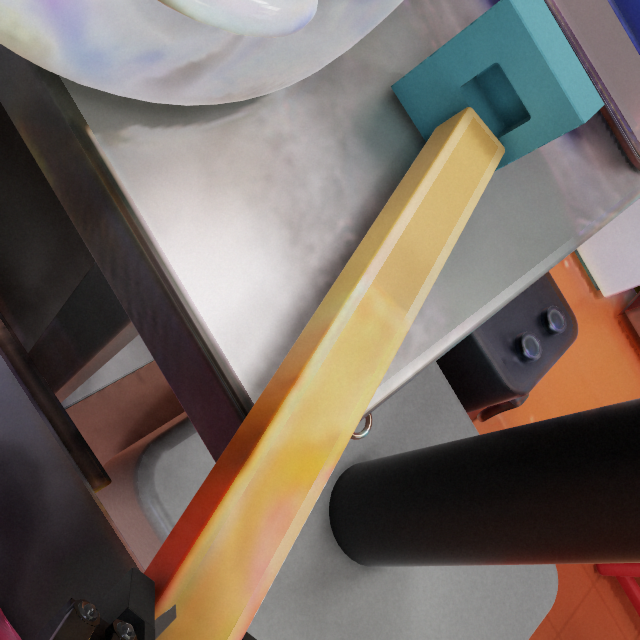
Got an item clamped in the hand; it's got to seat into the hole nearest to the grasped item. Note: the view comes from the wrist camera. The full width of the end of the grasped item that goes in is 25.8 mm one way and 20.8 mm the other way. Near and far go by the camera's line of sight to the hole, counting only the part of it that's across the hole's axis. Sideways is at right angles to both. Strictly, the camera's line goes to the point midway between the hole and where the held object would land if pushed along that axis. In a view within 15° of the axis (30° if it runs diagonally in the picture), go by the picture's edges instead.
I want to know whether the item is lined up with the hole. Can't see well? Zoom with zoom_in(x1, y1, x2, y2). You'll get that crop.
zoom_in(340, 40, 620, 320)
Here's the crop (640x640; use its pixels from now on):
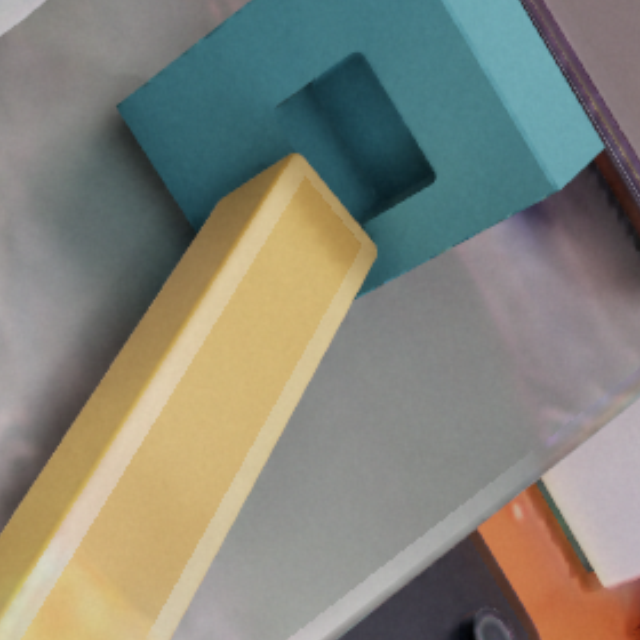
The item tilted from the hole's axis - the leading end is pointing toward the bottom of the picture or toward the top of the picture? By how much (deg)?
up, 13°
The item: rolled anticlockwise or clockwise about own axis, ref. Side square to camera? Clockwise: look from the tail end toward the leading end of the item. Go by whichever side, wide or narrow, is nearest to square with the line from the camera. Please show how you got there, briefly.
Across its leading end, its midline runs from (258, 172) to (341, 271)
Square to the camera, that would run from (242, 189) to (358, 255)
So it's rolled about 24° clockwise
Answer: clockwise
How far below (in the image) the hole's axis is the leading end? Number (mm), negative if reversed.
5.4
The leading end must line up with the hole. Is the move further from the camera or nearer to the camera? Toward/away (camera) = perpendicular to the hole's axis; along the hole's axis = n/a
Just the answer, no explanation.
nearer
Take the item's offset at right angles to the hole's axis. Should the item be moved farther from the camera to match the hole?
No
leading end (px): (300, 222)
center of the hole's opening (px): (352, 144)
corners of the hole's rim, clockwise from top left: (269, 110), (359, 47), (439, 179), (346, 234)
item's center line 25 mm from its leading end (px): (253, 300)
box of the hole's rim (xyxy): [269, 47, 439, 234]
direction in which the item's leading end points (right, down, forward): [0.45, -0.70, 0.55]
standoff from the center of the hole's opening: 3.2 mm
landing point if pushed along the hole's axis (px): (308, 215)
